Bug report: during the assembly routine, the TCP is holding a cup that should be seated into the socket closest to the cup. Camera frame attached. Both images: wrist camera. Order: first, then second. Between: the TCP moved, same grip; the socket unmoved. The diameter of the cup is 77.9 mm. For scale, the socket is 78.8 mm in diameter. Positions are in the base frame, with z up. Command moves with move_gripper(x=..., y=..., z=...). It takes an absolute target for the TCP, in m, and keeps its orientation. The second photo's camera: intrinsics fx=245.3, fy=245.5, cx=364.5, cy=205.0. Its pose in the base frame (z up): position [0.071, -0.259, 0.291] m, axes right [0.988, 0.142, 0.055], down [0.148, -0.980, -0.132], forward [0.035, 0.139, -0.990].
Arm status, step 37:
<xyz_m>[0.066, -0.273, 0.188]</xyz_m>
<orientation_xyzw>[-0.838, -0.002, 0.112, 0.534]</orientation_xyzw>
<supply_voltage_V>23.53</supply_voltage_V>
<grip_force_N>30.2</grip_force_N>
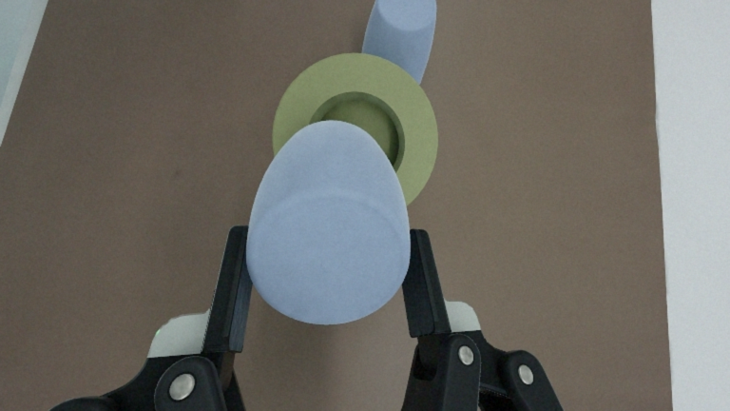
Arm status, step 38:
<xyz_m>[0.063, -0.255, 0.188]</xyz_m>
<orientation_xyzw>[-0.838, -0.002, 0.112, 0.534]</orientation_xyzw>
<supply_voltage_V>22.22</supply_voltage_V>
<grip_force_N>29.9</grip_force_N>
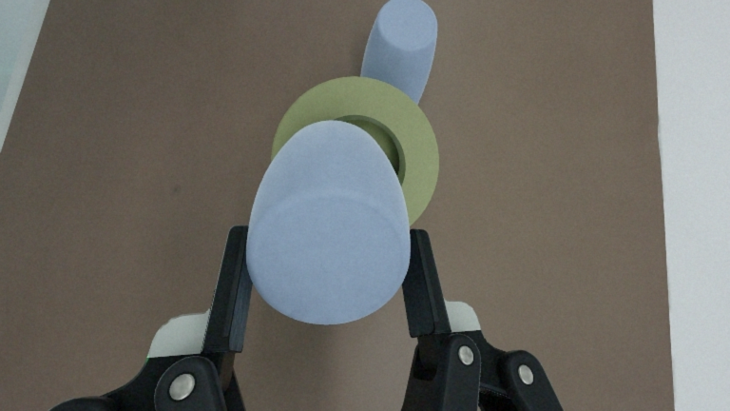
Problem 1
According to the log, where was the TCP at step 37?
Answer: [0.066, -0.273, 0.188]
